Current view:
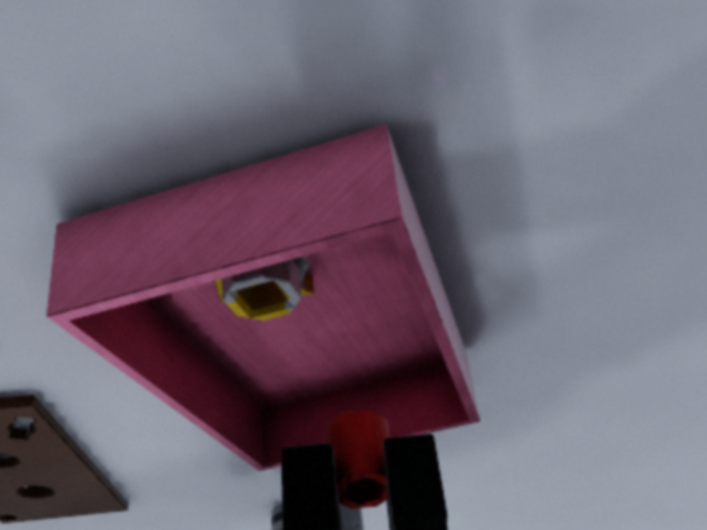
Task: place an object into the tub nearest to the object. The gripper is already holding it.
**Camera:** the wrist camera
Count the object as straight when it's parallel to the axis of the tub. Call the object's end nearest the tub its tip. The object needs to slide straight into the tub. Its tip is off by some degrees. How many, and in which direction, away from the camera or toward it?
14 degrees, away from the camera.
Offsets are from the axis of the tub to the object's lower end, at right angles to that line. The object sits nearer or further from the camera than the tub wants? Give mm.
Nearer, 27.7 mm.
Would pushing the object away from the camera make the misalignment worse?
No
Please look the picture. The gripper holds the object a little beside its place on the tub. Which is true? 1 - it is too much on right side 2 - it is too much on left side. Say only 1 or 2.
1
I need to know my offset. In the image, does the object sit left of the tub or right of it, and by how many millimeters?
Right of it, 13.1 mm
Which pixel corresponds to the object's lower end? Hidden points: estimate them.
(374, 438)
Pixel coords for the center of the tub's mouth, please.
(310, 380)
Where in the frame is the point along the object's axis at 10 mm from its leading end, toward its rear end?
(379, 479)
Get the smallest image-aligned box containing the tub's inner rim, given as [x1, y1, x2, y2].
[66, 230, 470, 467]
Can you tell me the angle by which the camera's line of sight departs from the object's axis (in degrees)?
53
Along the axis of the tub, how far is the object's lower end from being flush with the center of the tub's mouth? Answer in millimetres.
29.6 mm
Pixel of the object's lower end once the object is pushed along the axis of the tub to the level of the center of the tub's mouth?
(359, 315)
